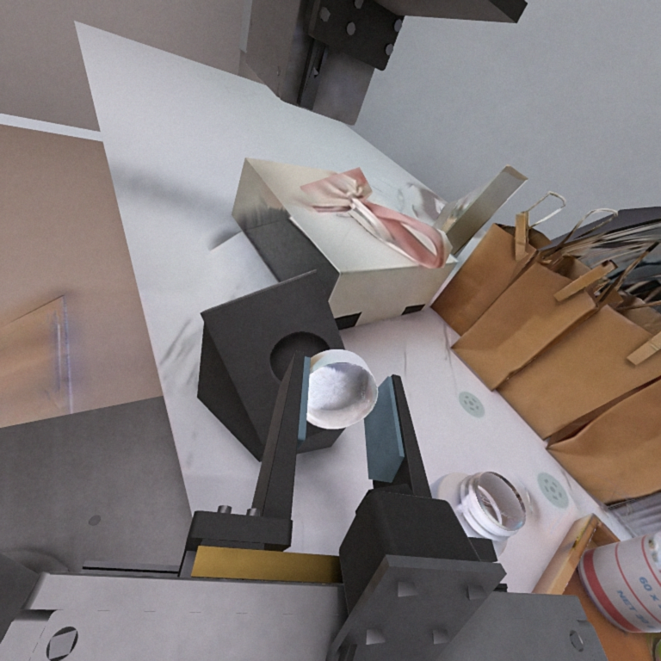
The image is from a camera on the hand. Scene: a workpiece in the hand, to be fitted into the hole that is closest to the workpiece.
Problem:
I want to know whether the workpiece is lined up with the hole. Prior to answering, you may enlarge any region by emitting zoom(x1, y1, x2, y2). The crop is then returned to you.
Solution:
zoom(230, 250, 440, 460)
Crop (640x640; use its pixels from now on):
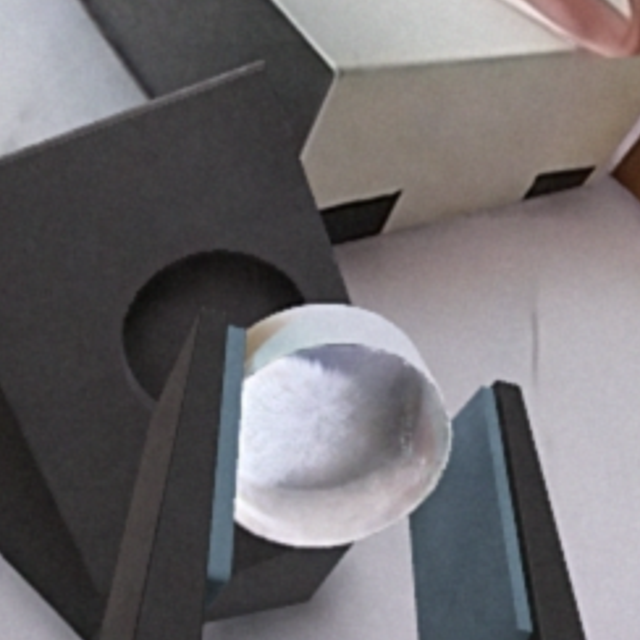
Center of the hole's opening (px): [219, 344]
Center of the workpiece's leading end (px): [317, 400]
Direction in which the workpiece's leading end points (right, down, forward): [-0.13, -0.43, 0.90]
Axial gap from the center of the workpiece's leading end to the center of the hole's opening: 38.1 mm
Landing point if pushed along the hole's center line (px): [288, 332]
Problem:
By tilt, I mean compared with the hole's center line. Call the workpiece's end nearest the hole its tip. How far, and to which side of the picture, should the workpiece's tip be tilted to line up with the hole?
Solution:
4.1° to the left
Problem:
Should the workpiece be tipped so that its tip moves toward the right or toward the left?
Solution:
Its tip should move toward the left.
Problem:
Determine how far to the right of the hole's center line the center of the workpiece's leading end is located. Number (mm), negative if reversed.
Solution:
+14.5
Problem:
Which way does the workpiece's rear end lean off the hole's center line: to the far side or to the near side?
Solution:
Far side
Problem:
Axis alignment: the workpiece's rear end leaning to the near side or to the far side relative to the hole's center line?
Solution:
Far side
